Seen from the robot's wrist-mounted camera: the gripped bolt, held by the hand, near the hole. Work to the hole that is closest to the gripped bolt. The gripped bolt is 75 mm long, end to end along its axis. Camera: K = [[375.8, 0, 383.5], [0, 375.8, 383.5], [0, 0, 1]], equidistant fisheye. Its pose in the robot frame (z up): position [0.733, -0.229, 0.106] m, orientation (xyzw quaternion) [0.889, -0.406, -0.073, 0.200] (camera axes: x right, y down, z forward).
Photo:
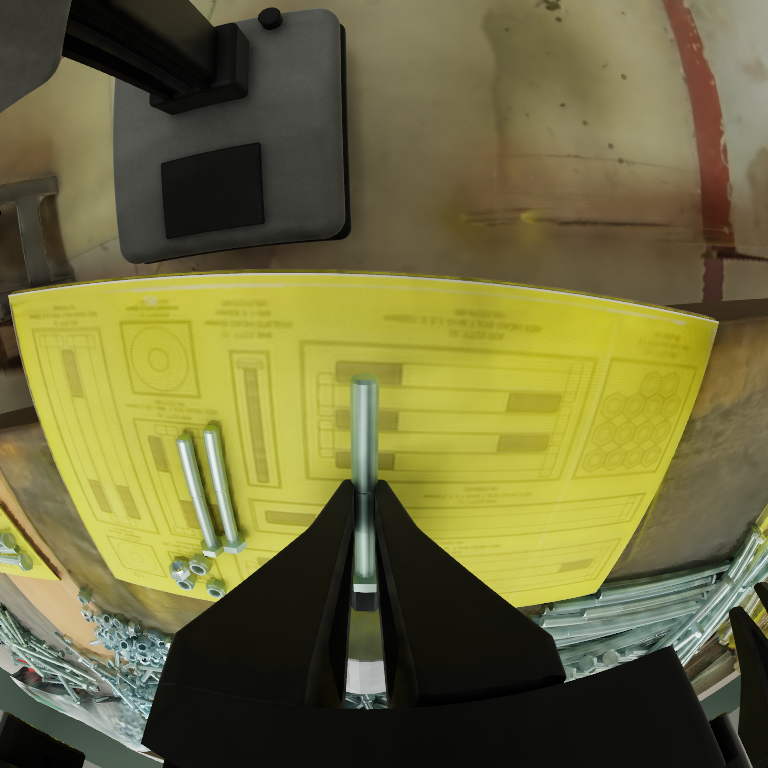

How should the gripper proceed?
Swing the gripped bolt's tail end 5° toward the camera, pivoting on its leading end. Shift the gripped bolt 5 mm away from the camera. Then guide it straight in.
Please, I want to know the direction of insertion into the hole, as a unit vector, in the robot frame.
[-0.78, -0.63, 0.00]
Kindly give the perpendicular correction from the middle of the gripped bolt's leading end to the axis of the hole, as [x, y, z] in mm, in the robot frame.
[0.1, -0.1, -5.4]
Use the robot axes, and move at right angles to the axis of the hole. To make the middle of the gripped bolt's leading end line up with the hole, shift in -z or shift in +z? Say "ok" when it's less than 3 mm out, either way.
-z
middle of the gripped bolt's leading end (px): (365,579)
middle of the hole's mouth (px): (365,597)
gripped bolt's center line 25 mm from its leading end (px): (364,529)
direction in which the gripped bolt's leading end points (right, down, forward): [-0.02, 0.94, 0.33]
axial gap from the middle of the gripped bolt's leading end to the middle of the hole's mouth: 20 mm
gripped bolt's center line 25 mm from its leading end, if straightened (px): (366,534)
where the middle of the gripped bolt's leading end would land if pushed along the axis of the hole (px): (365,608)
